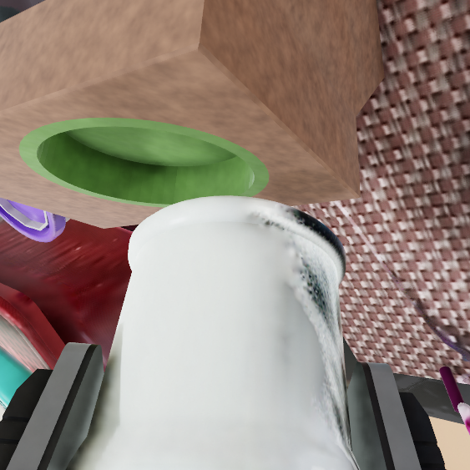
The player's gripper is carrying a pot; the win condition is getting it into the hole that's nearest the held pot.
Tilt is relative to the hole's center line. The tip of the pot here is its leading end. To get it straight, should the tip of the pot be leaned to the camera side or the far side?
Lean it 19° to the camera side.

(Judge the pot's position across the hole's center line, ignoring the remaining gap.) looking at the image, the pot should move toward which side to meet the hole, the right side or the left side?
the left side

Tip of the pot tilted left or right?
Right

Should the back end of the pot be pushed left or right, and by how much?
Right, 4°

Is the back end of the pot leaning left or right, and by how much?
Left, 4°
